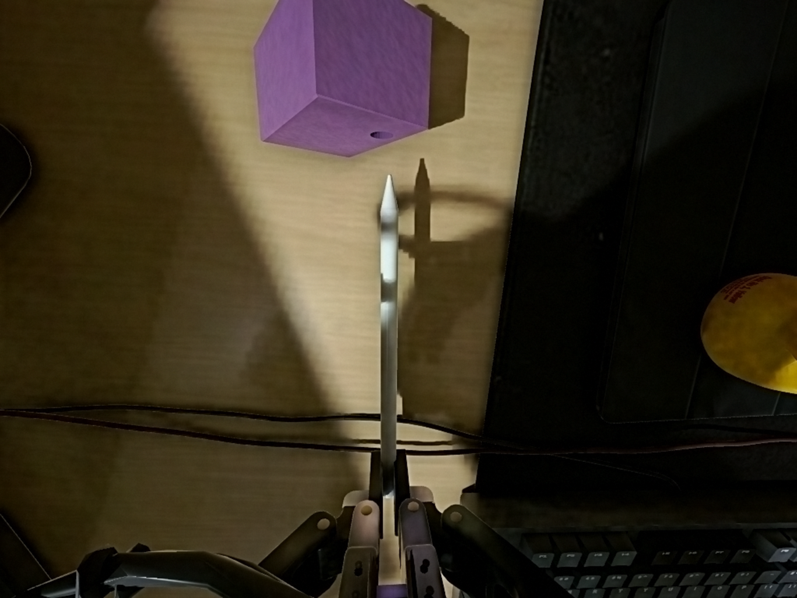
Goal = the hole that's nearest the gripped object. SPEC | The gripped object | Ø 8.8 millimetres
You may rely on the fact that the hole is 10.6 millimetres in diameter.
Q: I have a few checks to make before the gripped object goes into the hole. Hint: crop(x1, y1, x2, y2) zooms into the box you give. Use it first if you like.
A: crop(320, 110, 450, 240)
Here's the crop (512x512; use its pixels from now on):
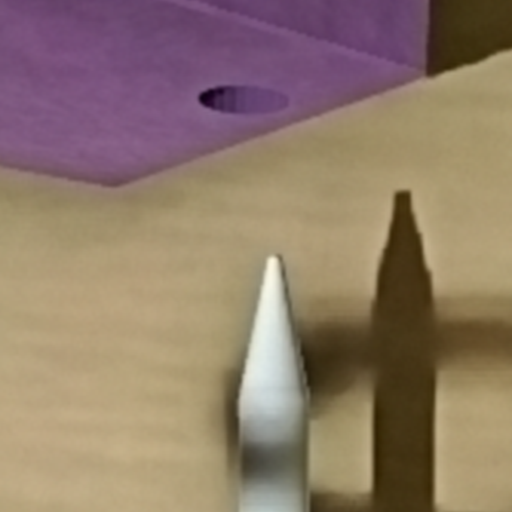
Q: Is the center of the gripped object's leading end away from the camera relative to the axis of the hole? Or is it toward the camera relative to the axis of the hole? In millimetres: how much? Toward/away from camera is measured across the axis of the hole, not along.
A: away, 5.4 mm
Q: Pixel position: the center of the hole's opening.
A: [244, 100]
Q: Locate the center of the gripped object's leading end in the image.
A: [274, 254]
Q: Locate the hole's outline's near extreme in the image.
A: [243, 85]
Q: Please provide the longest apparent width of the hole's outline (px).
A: 93 px
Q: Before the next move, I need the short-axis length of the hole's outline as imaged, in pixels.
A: 29 px
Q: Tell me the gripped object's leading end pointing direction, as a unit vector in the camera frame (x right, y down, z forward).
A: [0.01, -0.99, -0.17]
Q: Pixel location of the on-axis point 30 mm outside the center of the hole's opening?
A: [243, 372]
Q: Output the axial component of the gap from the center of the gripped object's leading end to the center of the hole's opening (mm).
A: 15.6 mm
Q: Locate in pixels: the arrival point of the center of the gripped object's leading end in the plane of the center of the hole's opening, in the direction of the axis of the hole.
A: [276, 115]
